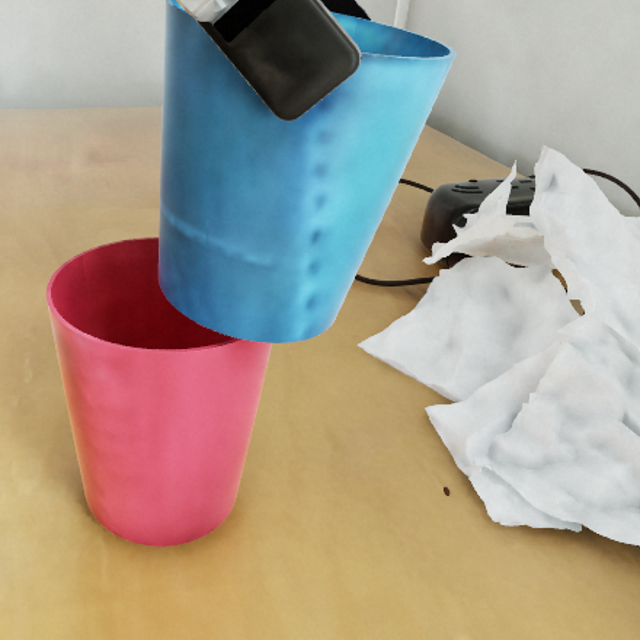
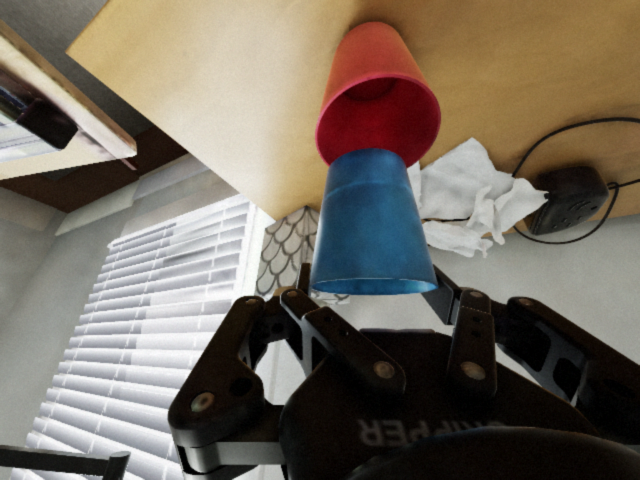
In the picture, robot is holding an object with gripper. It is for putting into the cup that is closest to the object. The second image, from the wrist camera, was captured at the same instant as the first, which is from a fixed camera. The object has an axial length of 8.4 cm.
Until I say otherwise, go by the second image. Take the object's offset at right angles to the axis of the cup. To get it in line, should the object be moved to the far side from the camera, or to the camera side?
To the camera side, 26 mm.

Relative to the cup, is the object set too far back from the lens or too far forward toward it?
Too far back from the lens, 26 mm.

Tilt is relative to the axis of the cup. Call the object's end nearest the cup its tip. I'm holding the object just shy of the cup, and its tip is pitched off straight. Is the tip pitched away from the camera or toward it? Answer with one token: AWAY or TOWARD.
TOWARD

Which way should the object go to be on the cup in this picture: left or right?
right
